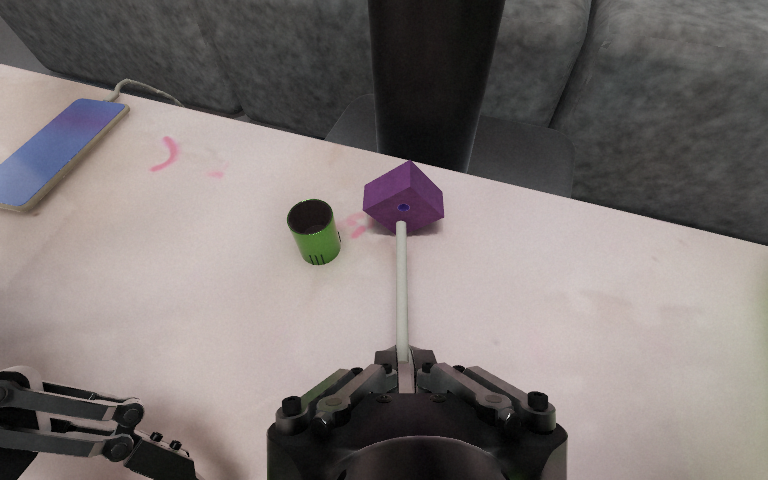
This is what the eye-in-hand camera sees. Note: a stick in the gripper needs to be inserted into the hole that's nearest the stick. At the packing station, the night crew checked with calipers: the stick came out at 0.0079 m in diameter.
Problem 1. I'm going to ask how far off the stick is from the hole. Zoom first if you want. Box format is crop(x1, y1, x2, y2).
crop(340, 170, 440, 270)
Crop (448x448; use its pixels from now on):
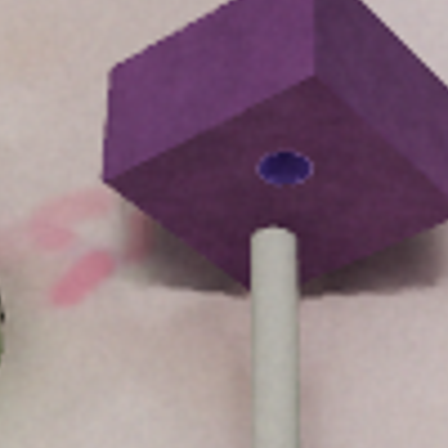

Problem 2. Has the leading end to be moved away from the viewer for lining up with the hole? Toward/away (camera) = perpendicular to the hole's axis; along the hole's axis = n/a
No

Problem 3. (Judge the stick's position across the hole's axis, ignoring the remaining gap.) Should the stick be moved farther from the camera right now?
No

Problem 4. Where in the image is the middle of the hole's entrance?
(284, 168)

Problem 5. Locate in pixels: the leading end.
(273, 239)

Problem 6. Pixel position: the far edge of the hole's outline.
(284, 184)

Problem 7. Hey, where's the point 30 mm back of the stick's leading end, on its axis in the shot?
(275, 391)

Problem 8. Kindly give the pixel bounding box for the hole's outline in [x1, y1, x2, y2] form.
[259, 152, 310, 184]

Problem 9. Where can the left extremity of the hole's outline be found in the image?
(259, 168)

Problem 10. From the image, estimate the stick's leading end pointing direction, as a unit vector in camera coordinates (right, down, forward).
[0.02, -0.84, 0.54]

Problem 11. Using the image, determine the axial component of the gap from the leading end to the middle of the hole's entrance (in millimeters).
12.9 mm

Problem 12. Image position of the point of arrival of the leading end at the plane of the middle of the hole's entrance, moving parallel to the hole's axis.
(274, 180)
